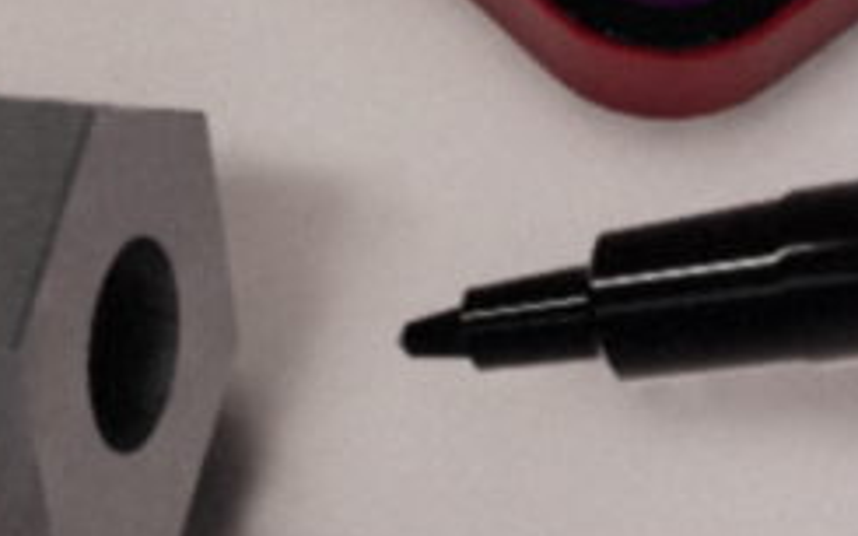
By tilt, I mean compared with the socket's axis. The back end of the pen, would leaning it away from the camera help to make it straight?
No

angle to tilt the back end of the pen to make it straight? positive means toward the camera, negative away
+3.7°

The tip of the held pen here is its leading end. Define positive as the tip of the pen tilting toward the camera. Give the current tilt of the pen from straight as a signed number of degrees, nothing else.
3.7

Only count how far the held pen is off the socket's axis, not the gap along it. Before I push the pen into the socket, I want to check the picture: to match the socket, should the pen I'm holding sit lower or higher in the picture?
lower

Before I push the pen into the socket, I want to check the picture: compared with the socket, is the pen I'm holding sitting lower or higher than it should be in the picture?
higher

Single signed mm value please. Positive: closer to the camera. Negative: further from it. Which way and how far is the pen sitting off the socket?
3.0

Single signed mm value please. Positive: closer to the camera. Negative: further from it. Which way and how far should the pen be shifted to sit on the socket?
-3.0

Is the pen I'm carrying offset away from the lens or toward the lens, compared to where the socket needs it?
It's offset toward the lens.

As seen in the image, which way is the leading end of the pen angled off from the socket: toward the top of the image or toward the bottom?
bottom
